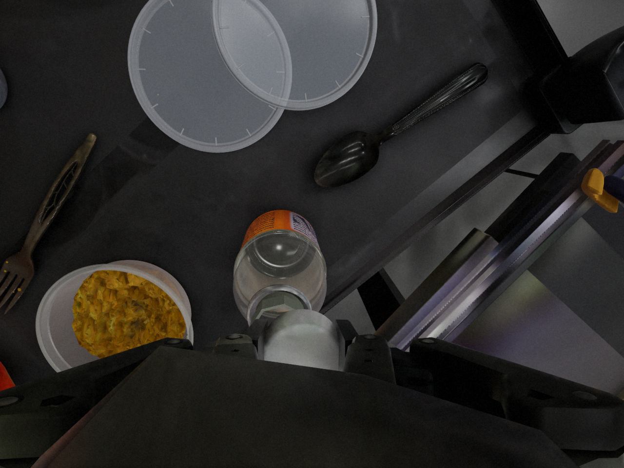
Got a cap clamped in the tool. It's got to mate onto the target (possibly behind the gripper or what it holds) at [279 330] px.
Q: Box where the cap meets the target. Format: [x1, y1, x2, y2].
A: [240, 260, 400, 420]
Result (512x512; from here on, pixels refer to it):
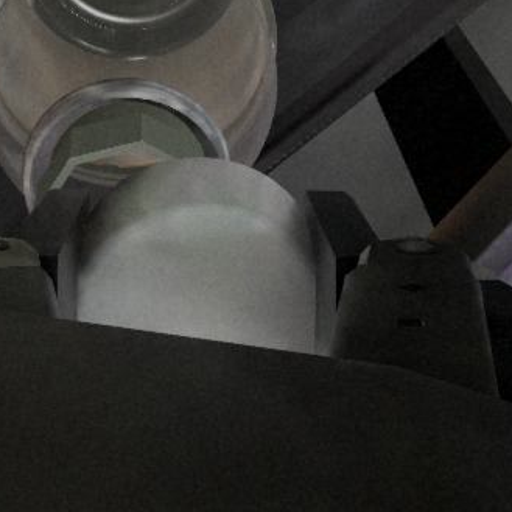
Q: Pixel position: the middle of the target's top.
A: (127, 225)
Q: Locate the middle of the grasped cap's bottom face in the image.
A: (196, 265)
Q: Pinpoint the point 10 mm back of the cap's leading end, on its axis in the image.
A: (198, 307)
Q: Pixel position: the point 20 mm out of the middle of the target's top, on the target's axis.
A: (125, 301)
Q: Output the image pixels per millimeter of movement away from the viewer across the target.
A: 5.7
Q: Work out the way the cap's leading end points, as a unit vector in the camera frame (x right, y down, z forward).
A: [-0.05, -0.28, 0.96]
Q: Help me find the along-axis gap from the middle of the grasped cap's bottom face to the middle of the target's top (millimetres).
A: 15
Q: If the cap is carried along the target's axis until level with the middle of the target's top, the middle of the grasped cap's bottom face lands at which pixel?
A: (192, 209)
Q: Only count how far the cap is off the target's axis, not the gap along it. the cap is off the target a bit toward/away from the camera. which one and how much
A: toward, 2 mm
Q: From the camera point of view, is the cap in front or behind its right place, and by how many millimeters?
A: In front, 2 mm
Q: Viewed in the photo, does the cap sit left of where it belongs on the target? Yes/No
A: No
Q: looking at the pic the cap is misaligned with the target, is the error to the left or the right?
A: to the right
